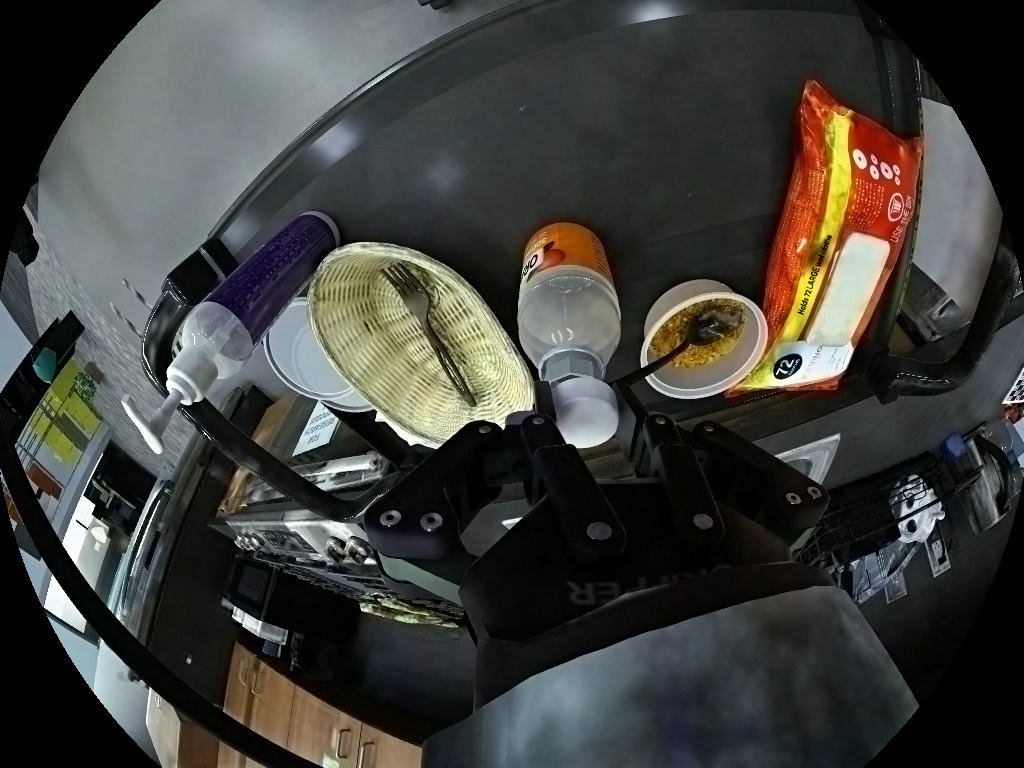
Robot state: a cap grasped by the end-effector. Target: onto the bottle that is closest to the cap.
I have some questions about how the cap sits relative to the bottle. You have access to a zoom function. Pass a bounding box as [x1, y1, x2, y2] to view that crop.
[510, 330, 630, 450]
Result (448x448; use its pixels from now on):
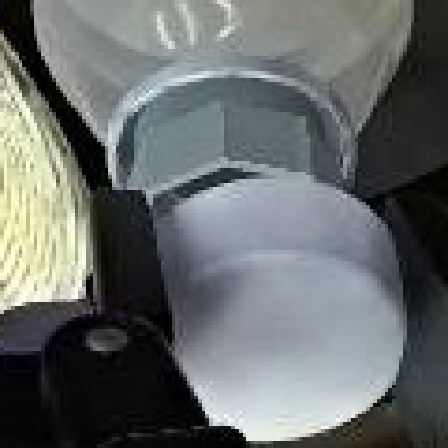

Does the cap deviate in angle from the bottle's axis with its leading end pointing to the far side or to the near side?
Far side

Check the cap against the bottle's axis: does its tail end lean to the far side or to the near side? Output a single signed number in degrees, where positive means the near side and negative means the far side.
5.0

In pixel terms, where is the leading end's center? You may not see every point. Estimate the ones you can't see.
[265, 277]

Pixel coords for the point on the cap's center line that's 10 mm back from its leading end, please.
[270, 335]

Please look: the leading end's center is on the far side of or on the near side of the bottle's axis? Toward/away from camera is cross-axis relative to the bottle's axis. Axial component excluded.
Far side

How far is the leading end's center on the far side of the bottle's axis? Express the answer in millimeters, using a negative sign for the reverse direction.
4.1

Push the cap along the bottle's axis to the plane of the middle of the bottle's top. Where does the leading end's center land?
[263, 258]

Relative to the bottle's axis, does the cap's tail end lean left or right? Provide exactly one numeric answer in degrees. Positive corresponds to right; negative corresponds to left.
0.7

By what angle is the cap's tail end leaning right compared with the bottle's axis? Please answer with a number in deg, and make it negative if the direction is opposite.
0.7

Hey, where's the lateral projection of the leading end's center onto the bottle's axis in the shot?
[237, 258]

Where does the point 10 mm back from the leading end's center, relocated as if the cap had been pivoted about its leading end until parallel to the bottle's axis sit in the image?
[269, 340]

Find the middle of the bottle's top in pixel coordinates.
[236, 239]

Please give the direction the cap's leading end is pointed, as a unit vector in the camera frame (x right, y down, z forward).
[0.07, -0.66, 0.74]
